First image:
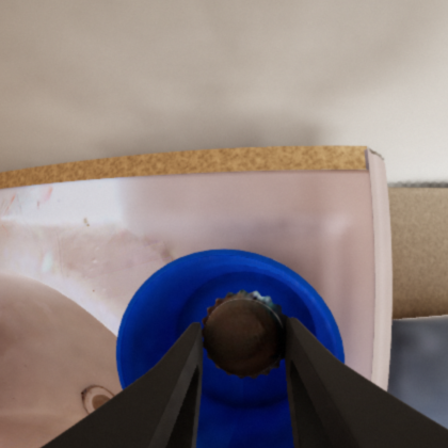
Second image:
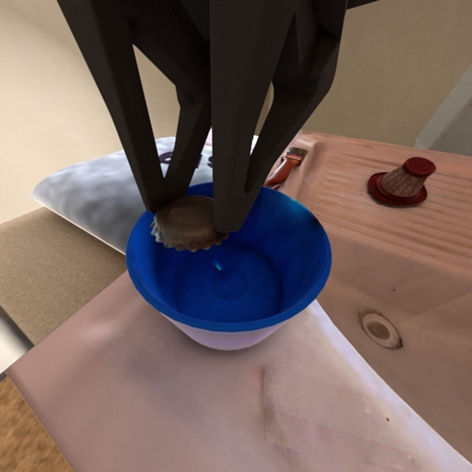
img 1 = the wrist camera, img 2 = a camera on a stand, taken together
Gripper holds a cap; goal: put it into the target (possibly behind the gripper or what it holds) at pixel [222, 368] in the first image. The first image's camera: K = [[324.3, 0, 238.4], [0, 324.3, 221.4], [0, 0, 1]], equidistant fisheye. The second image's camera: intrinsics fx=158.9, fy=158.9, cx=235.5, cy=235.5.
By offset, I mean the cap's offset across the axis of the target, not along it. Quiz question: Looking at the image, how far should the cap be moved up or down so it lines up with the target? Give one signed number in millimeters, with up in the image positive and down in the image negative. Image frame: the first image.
-15.2 mm
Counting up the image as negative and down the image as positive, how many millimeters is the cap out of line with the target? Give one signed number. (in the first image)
-15.2 mm
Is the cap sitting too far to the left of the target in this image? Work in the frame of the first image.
No
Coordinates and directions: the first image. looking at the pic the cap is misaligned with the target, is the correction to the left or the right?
to the left
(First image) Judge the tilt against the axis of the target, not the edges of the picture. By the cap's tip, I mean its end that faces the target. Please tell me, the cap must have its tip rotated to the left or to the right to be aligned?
To the left.
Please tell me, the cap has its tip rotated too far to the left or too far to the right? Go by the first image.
Too far to the right.
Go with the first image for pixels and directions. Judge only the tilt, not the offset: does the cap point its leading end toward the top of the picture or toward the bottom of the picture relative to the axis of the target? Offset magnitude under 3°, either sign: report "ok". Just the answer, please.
Up
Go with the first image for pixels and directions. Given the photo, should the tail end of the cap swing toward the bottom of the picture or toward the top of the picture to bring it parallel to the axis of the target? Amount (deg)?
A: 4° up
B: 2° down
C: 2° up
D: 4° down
A
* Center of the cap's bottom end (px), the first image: (245, 335)
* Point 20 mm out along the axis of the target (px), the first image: (209, 383)
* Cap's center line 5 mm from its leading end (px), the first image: (242, 339)
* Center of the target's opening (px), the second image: (231, 225)
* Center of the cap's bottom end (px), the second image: (193, 222)
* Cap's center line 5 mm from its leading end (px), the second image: (193, 212)
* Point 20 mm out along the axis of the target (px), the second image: (232, 189)
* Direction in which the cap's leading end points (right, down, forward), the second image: [-0.10, 0.73, 0.67]
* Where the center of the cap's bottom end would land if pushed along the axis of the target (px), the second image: (196, 236)
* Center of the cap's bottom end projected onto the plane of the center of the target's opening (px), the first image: (248, 332)
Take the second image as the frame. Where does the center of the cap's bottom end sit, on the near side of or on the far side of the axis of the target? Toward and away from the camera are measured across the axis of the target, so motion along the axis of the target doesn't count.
Near side
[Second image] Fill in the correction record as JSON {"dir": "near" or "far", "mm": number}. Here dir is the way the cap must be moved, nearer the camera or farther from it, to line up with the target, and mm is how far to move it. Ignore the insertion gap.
{"dir": "far", "mm": 6.5}
